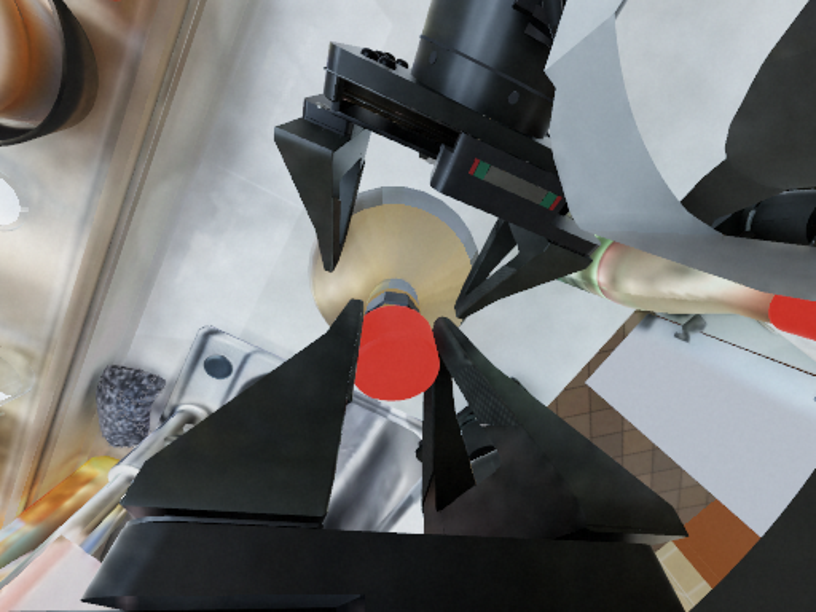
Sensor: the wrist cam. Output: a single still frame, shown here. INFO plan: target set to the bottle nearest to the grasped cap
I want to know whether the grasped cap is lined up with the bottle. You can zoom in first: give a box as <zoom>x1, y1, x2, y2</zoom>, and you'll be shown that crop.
<zoom>330, 250, 490, 410</zoom>
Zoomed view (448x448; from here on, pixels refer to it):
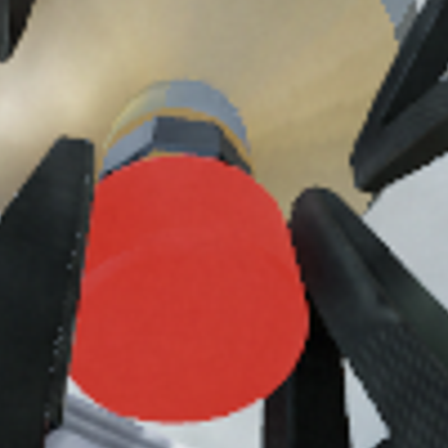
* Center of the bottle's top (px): (174,222)
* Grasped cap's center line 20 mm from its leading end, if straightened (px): (174,311)

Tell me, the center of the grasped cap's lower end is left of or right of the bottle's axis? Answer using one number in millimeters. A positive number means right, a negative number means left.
0.6
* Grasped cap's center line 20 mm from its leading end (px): (182,343)

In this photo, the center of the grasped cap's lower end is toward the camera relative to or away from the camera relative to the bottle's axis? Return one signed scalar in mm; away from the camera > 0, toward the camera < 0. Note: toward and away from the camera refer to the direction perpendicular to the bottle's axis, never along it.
0.2

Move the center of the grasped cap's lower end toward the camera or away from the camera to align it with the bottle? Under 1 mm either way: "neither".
neither
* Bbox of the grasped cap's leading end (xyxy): [67, 150, 284, 324]
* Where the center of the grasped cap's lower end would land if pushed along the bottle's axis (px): (178,223)
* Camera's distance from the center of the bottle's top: 12.1 cm

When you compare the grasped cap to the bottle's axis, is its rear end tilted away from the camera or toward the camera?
Away

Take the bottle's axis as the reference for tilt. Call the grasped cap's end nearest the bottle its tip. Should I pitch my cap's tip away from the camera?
Yes.
